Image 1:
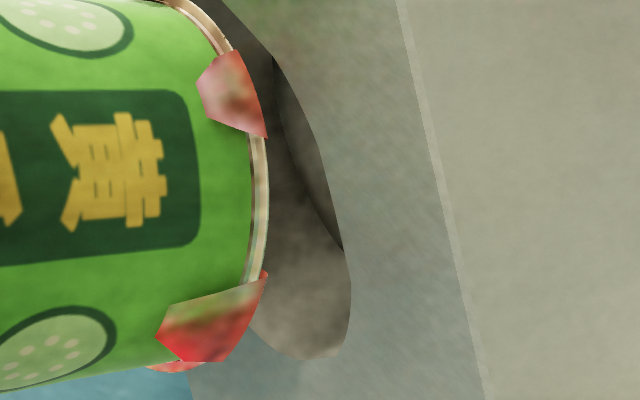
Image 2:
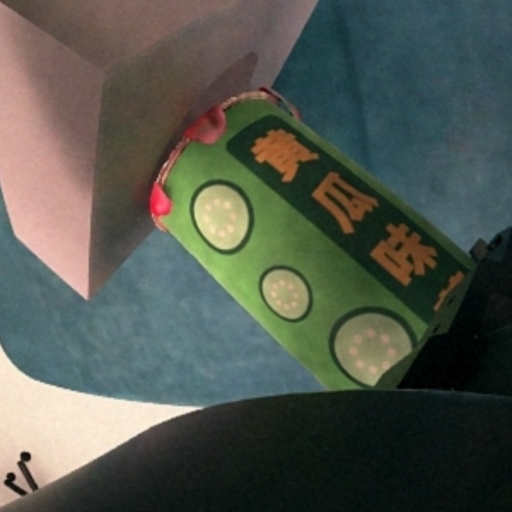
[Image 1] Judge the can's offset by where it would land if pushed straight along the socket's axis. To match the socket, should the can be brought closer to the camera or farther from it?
Closer
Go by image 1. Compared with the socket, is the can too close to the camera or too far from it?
Too far
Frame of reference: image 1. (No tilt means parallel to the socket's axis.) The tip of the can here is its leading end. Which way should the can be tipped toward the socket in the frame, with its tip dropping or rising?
rising
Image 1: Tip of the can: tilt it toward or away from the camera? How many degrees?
Toward, 16.1°
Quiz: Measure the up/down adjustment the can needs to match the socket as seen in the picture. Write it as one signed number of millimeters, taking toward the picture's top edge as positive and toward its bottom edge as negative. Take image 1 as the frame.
-5.0 mm
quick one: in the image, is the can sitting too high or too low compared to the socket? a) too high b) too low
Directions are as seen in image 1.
a
